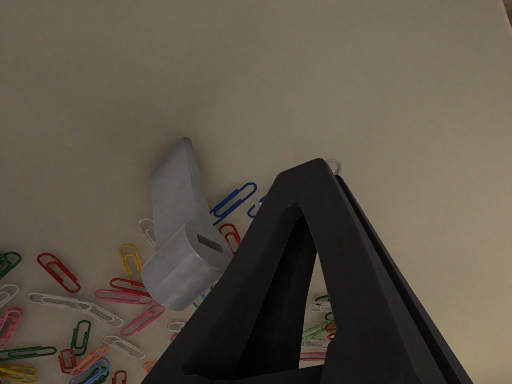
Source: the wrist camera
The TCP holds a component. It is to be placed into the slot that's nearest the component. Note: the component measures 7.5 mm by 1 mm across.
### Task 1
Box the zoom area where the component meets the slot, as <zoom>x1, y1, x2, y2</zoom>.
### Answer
<zoom>190, 180, 300, 290</zoom>
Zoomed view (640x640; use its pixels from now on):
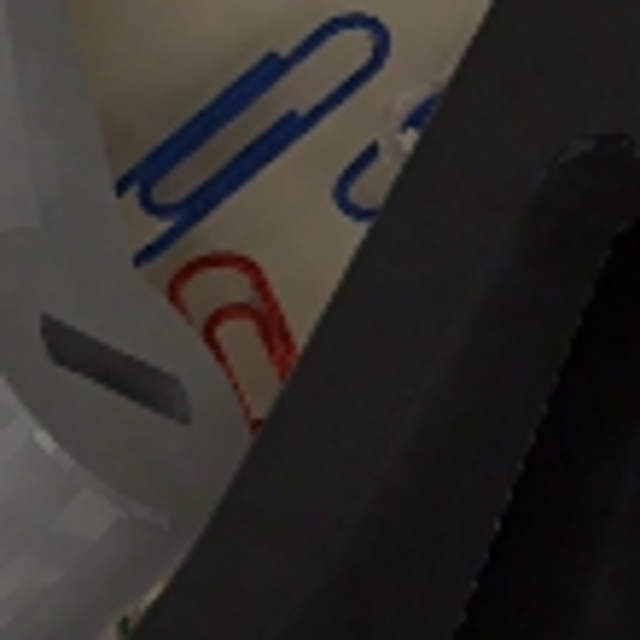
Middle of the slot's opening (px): [117, 370]
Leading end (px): [393, 169]
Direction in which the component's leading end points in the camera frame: [-0.80, 0.48, 0.36]
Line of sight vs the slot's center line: 61.0°
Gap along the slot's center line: 18 mm
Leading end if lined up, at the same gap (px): [352, 147]
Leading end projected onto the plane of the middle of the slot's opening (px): [158, 389]
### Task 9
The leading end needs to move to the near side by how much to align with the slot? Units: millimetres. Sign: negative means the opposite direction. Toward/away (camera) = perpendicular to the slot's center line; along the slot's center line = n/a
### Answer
2
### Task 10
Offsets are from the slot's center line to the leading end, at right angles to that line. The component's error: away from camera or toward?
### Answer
Away from the camera.
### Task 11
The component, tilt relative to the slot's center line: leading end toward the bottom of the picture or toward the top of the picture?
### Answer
Up
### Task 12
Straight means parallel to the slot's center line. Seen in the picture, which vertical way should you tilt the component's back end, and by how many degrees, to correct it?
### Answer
Up, 11.7°
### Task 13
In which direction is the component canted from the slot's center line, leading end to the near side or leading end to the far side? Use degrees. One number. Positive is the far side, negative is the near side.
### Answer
-0.5
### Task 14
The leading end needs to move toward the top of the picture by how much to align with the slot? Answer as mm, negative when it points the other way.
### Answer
2
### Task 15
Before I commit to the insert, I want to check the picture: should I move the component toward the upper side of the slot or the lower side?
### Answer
Move it toward the upper side in the picture.
